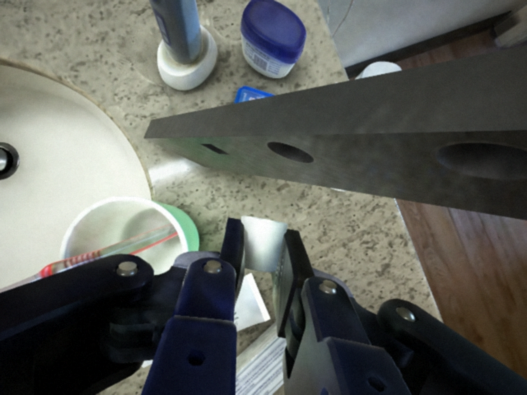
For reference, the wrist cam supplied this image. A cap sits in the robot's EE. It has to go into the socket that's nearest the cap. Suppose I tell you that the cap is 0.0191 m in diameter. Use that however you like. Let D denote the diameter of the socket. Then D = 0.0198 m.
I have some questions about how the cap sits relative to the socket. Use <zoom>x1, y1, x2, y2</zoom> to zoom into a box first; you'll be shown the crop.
<zoom>190, 120, 370, 300</zoom>
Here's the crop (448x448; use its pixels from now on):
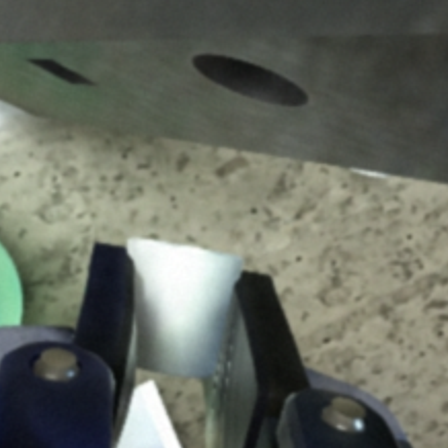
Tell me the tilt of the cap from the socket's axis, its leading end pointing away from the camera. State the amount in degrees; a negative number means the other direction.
1
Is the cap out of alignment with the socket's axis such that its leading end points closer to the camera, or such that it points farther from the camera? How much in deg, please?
1° farther
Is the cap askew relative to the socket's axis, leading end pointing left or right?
left
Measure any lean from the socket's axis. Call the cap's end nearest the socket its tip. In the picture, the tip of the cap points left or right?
left
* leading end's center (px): [186, 247]
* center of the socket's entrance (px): [249, 81]
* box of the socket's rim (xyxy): [191, 54, 308, 106]
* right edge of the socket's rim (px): [307, 103]
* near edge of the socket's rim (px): [255, 64]
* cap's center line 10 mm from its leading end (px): [175, 309]
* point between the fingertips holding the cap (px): [169, 313]
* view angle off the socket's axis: 75°
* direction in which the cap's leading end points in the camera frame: [0.18, -0.98, 0.11]
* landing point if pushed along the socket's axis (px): [247, 85]
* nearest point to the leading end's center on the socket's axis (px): [186, 247]
